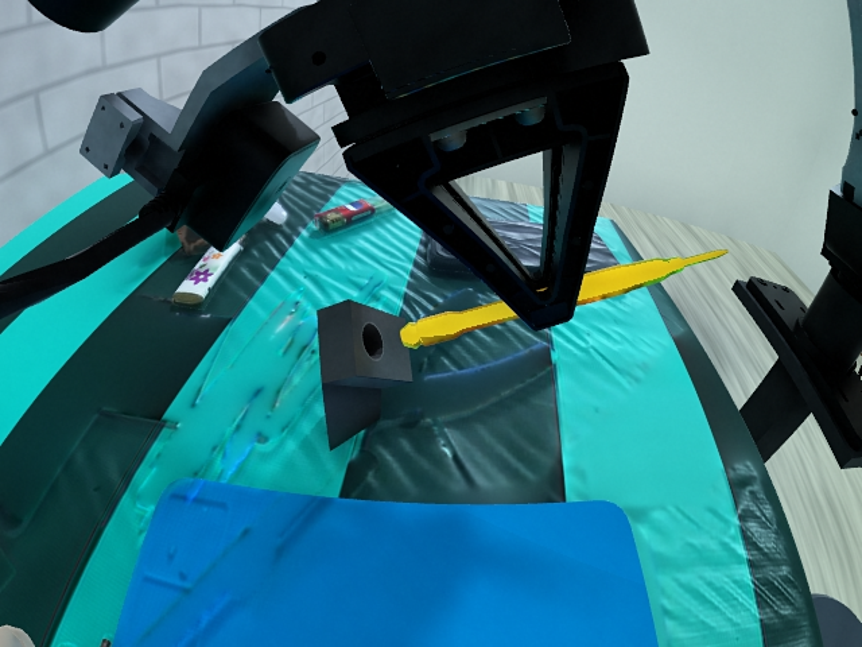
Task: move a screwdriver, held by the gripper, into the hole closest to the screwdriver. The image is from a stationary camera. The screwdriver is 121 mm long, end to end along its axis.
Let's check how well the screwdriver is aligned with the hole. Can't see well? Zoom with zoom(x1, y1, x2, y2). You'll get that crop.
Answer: zoom(340, 230, 530, 420)
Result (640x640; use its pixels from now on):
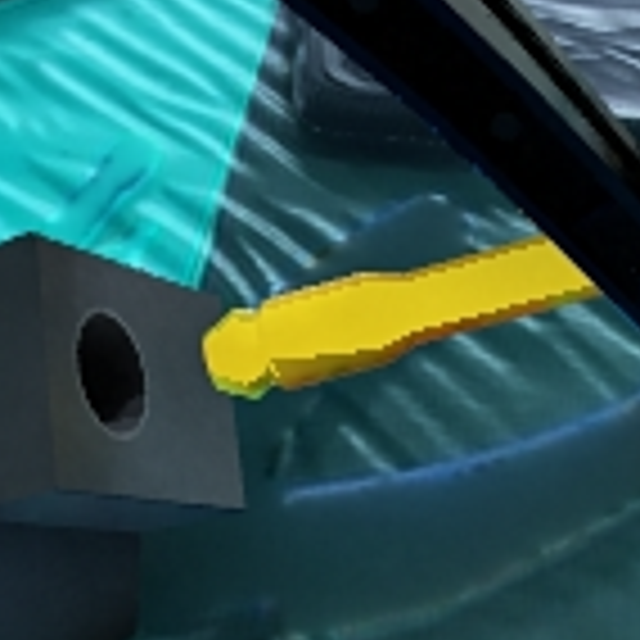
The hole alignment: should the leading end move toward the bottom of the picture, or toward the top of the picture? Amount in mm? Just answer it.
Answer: 1.5 mm up
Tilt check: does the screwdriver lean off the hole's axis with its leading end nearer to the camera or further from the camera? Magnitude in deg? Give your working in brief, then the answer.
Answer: If it were straight, the screwdriver would be seen about 60° from end-on
It's seen about 74° from end-on
Its tail end leans 74 - 60 = 14° further from the camera, so its leading end points nearer to the camera
Answer: 14 degrees nearer
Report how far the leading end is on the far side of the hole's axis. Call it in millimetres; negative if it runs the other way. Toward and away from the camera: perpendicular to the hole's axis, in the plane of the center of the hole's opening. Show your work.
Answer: Leading end at (213, 361), hole at (112, 373)
Gap along the axis ≈ 9.6 mm
Pushed straight in, it lands at (138, 381)
Its miss has a component of 22.8 px further from the camera
Scale that way ≈ 5.19 px/mm
Offset = 22.8 / 5.19 = 4.4 mm
Answer: 4.4
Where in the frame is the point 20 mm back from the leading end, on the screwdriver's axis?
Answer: (398, 312)
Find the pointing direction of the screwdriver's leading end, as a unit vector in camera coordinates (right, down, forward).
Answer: [-0.95, 0.25, 0.20]
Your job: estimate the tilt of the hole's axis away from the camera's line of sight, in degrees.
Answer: 56
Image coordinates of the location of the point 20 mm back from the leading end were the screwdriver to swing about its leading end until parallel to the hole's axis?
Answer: (386, 316)
